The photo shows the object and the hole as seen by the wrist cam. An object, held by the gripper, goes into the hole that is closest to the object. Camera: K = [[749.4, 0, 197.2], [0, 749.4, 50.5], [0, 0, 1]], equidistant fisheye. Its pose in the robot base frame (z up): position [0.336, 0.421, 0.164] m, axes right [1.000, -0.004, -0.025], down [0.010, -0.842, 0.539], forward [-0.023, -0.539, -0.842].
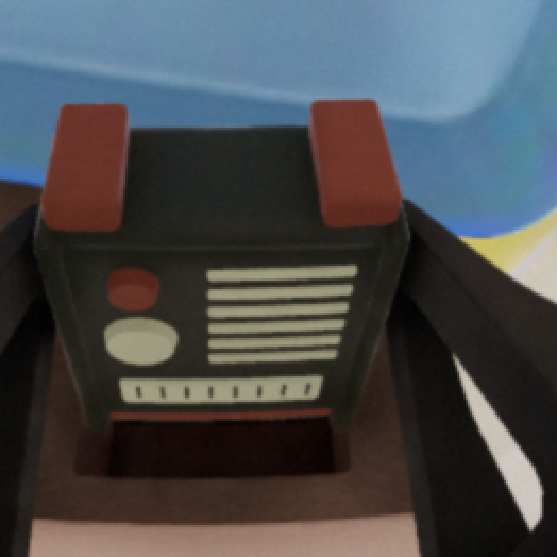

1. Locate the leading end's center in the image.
(219, 380)

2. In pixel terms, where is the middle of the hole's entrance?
(211, 414)

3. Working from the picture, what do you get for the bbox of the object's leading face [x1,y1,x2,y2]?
[91, 324, 348, 435]

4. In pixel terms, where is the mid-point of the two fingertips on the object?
(220, 233)

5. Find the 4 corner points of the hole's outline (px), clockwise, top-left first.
(90, 356), (338, 350), (351, 472), (72, 475)

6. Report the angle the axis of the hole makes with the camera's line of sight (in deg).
30°

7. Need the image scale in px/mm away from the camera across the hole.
4.3

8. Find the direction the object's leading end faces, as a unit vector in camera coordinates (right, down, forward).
[0.02, 0.80, 0.59]

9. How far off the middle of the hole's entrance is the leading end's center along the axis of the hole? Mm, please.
4 mm

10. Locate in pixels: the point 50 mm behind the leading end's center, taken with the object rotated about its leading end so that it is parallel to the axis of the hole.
(199, 200)

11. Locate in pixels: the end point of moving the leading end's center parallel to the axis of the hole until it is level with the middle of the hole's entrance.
(220, 390)

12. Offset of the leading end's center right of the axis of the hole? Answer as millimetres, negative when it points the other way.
+2

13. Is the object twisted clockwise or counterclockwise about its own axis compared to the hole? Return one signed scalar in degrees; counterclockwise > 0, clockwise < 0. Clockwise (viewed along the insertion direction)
+1

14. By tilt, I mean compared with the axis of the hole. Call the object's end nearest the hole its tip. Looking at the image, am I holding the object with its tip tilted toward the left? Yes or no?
Yes

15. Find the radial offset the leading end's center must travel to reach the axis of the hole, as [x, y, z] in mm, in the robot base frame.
[-1.6, -0.1, 5.7]

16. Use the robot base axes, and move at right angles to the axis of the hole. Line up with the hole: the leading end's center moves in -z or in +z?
+z

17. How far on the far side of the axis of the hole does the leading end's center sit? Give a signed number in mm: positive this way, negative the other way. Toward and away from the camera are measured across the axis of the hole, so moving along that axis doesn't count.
+5

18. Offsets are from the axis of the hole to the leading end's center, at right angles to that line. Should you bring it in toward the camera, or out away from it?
In toward the camera

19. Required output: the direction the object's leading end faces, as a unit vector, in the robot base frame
[0.01, -1.00, -0.07]

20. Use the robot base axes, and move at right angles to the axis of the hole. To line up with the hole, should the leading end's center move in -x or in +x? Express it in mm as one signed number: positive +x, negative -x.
-2

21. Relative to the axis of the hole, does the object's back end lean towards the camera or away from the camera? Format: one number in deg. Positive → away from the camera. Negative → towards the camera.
-4

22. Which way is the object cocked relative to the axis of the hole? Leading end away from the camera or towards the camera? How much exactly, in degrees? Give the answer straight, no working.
Away, 4°
